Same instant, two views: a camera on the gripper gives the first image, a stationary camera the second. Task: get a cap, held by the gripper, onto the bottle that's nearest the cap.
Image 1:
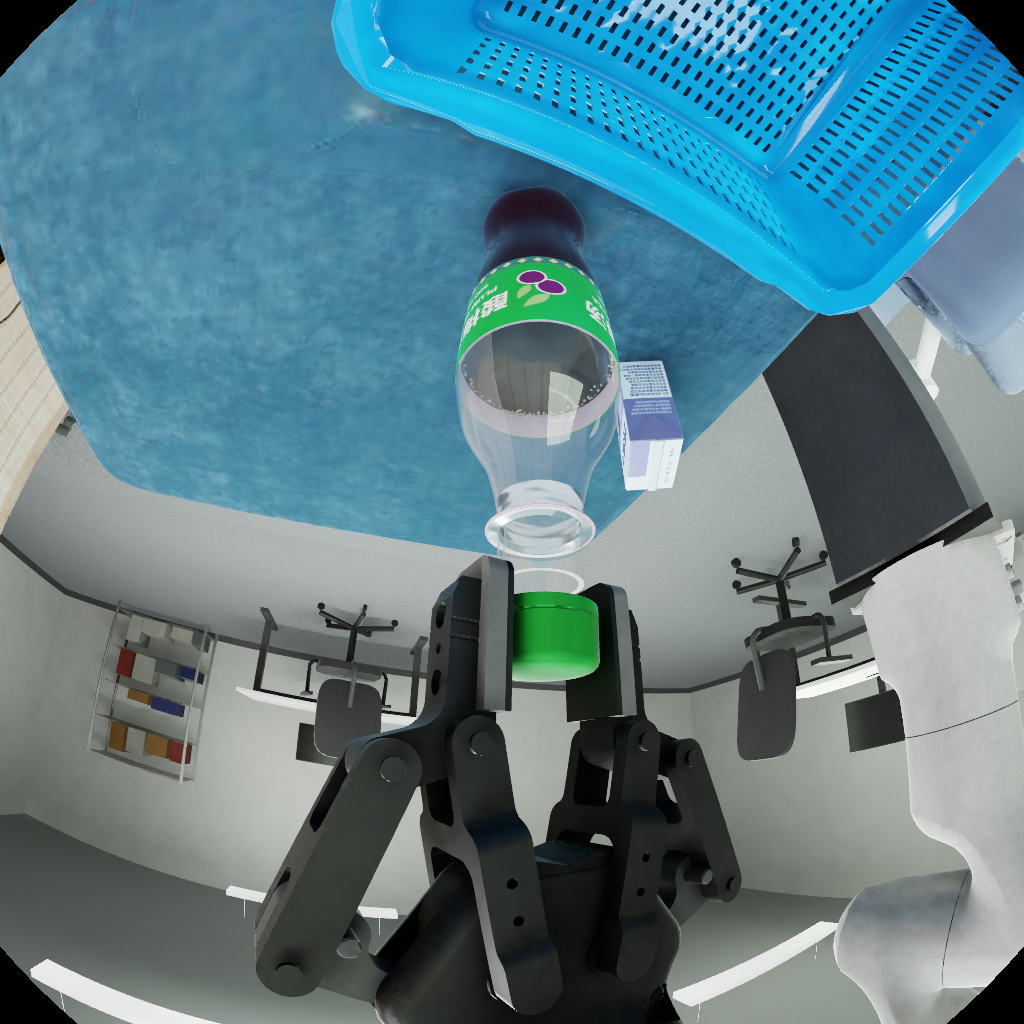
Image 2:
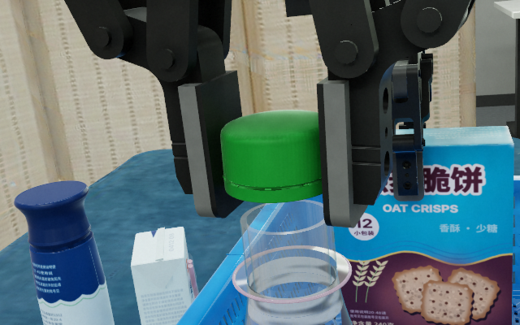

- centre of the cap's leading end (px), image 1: (541, 611)
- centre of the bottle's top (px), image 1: (540, 585)
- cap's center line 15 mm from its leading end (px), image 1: (541, 665)
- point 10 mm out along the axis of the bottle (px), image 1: (540, 619)
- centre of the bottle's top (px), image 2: (285, 215)
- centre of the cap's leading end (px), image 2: (281, 182)
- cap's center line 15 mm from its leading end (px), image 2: (276, 128)
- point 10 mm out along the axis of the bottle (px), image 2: (281, 180)
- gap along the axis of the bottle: 8.5 mm
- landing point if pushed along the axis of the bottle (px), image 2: (284, 212)
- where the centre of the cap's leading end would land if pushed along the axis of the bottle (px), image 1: (541, 582)
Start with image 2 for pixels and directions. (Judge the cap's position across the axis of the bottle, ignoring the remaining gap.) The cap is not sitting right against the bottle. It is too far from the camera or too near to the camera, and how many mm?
Too far from the camera, by 2.8 mm.
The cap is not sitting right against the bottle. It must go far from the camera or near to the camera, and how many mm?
Near to the camera, by 2.8 mm.
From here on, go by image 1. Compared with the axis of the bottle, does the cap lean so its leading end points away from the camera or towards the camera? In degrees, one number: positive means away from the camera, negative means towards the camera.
0
